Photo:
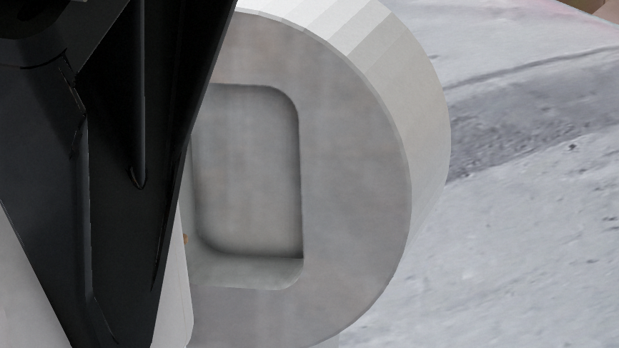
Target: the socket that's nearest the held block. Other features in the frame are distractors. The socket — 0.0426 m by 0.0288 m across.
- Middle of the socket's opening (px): (231, 187)
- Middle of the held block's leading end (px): (172, 204)
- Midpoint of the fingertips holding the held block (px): (75, 320)
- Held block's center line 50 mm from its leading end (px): (7, 337)
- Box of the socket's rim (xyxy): [156, 80, 304, 292]
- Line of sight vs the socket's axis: 26 deg
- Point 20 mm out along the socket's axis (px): (198, 220)
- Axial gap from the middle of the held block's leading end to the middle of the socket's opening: 26.0 mm
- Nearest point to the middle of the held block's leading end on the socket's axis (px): (188, 231)
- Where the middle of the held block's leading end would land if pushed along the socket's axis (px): (216, 162)
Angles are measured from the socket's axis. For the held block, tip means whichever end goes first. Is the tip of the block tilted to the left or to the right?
The tip is tilted to the right.
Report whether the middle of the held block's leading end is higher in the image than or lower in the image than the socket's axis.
Higher
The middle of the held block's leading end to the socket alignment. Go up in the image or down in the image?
Down
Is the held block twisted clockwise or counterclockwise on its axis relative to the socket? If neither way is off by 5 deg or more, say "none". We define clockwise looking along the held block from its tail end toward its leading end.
none
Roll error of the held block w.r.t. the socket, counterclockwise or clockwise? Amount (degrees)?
0 deg
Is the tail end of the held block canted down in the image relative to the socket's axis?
Yes
